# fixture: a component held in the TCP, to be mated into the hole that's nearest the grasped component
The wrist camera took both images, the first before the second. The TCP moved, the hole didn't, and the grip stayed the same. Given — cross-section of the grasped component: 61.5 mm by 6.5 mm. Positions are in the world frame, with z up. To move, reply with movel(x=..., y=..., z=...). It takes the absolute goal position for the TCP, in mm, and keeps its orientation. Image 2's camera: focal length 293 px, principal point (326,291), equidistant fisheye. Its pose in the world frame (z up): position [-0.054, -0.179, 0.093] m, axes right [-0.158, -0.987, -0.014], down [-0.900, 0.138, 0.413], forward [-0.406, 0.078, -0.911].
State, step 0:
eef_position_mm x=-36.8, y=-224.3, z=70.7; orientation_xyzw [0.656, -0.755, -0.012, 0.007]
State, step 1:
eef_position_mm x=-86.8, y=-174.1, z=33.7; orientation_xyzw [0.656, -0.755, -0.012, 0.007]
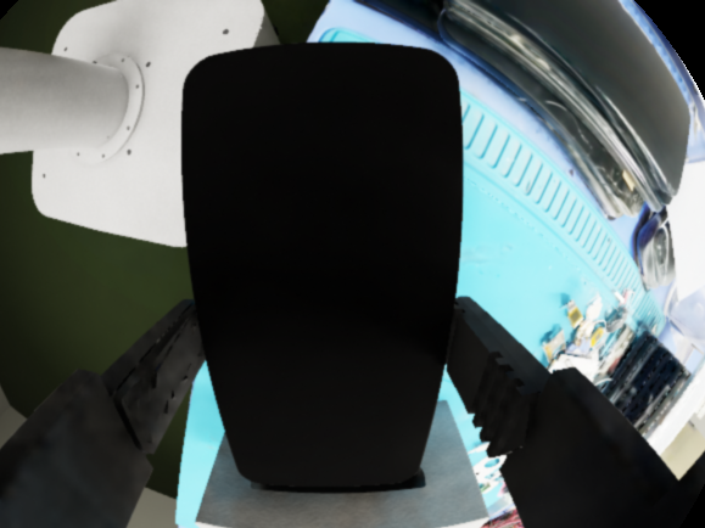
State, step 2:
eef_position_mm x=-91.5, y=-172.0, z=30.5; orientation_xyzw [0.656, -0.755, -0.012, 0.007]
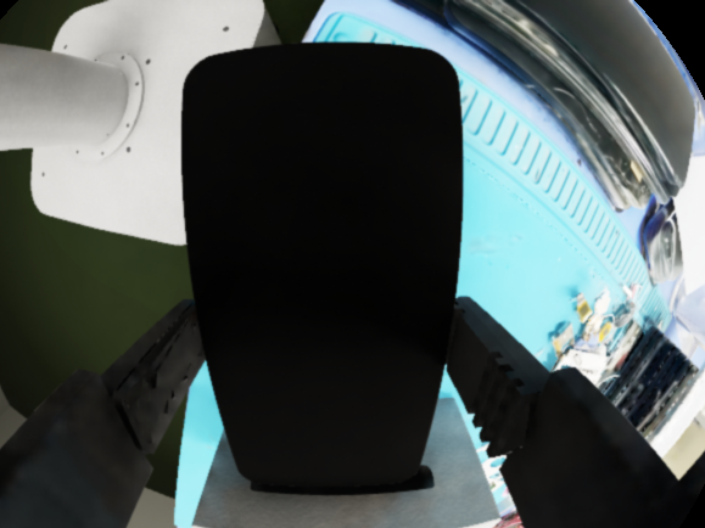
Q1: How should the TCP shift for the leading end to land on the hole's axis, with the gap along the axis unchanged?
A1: movel(x=-92.1, y=-176.9, z=30.0)
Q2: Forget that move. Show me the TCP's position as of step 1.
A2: x=-86.8, y=-174.1, z=33.7
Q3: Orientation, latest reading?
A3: [0.656, -0.755, -0.012, 0.007]
